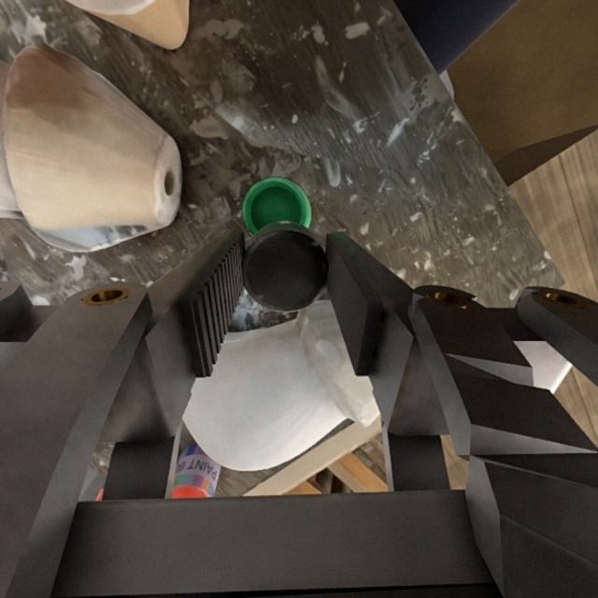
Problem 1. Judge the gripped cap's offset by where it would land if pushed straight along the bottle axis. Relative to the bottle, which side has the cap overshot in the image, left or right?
Right
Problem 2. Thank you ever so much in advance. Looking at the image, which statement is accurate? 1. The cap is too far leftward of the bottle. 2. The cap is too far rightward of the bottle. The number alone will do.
2
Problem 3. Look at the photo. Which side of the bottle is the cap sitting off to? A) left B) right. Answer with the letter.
B
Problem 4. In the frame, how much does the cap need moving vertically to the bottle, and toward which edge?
20.8 mm, toward the top edge
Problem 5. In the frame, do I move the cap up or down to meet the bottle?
up
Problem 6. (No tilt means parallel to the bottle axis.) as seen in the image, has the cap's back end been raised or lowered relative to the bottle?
it's been lowered.
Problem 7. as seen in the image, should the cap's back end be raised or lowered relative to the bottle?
it should be raised.
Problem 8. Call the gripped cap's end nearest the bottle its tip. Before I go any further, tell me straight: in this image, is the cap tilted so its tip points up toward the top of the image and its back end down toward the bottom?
Yes
